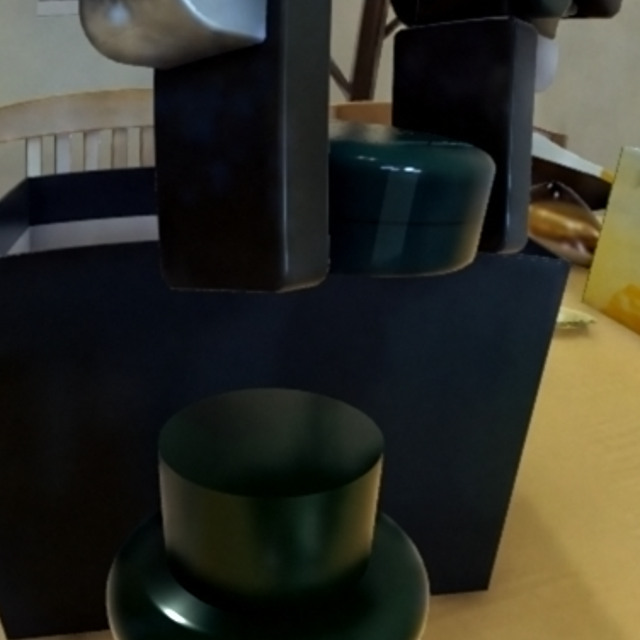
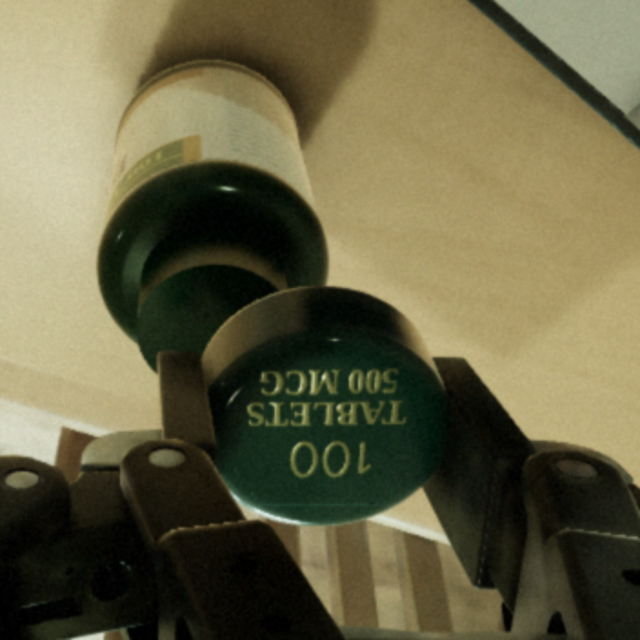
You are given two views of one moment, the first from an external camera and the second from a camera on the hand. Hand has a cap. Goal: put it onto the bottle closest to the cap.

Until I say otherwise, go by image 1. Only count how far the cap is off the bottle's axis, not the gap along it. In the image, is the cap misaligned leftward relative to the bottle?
No
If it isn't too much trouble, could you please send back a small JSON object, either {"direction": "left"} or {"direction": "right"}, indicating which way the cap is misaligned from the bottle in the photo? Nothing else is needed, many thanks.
{"direction": "right"}
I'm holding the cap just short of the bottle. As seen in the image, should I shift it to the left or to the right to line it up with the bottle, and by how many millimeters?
To the left, 6.3 mm
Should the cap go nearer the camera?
Yes
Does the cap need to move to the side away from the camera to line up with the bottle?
No
